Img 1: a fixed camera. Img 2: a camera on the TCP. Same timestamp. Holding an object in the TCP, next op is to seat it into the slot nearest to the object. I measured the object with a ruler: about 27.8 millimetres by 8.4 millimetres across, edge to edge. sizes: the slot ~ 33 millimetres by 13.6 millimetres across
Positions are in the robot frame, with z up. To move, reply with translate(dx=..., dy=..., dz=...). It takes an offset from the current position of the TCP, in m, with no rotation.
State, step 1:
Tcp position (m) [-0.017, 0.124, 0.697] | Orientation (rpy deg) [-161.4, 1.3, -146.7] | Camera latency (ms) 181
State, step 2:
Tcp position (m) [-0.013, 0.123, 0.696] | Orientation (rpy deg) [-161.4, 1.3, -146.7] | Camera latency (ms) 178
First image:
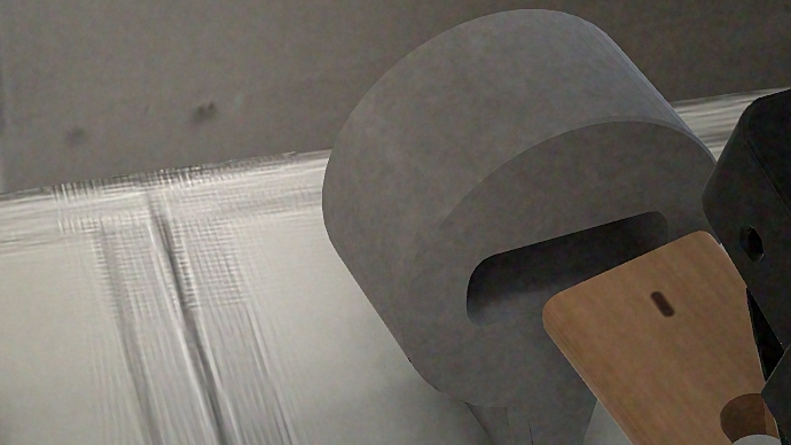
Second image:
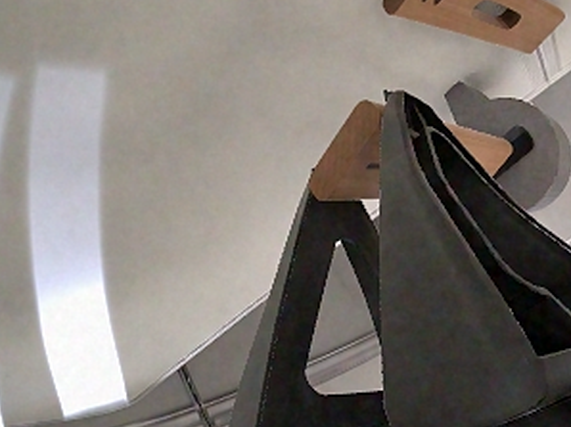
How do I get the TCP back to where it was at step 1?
translate(dx=-0.004, dy=0.001, dz=0.001)
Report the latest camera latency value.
178 ms
